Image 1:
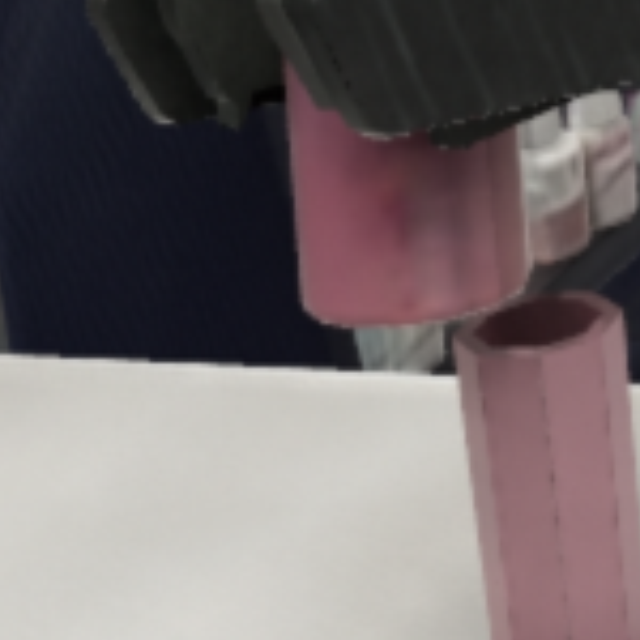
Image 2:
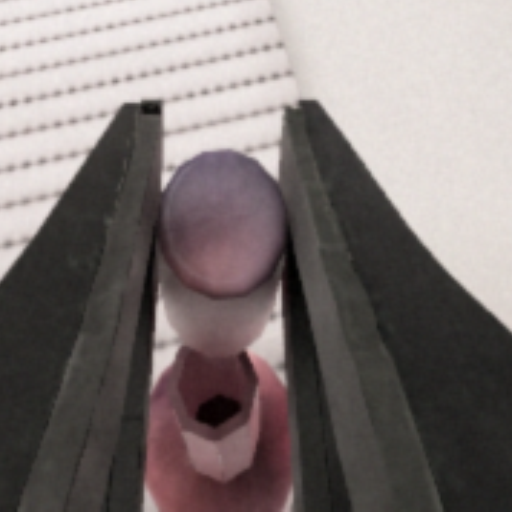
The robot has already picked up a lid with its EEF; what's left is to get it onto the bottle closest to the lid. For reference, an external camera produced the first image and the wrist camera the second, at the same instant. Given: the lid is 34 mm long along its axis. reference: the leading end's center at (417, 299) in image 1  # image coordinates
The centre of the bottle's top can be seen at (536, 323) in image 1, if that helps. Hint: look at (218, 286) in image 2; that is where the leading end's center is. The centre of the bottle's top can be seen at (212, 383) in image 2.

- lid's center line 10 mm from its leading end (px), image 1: (405, 160)
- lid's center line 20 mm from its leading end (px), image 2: (220, 249)
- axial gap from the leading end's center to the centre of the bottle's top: 5.5 mm
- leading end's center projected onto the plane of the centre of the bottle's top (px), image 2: (219, 299)
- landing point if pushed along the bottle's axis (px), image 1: (426, 369)

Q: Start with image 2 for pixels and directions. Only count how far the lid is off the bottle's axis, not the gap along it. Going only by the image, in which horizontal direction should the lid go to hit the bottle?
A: Leftward

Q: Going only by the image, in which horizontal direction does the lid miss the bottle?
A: Rightward

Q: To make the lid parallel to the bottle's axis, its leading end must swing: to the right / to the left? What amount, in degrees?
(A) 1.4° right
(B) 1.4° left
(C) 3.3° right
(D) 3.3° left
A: C

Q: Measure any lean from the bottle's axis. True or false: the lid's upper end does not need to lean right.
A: true

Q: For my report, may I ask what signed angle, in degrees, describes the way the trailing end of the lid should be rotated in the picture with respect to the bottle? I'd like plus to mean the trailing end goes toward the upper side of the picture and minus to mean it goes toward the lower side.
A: +6.2°

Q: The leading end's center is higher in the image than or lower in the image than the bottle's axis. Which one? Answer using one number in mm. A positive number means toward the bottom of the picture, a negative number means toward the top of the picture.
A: -9.8

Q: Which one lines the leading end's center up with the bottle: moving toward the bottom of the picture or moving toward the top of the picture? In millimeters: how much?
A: 9.8 mm down
